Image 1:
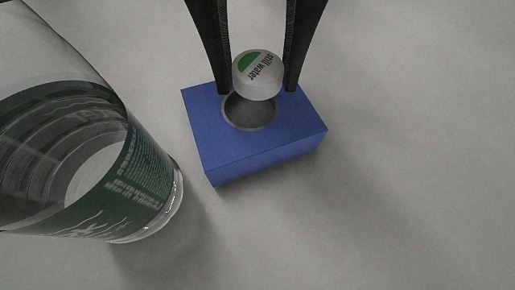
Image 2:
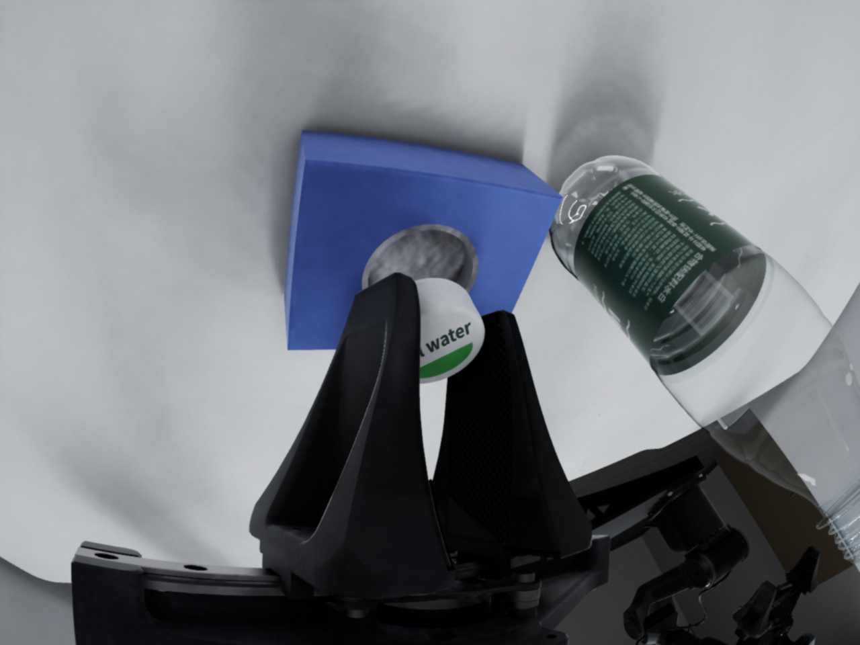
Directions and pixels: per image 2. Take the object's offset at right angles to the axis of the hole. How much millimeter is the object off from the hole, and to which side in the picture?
5.4 mm to the left
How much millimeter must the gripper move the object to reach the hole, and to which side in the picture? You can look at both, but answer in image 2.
5.4 mm to the right
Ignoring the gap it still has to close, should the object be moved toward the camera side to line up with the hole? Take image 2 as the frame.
No
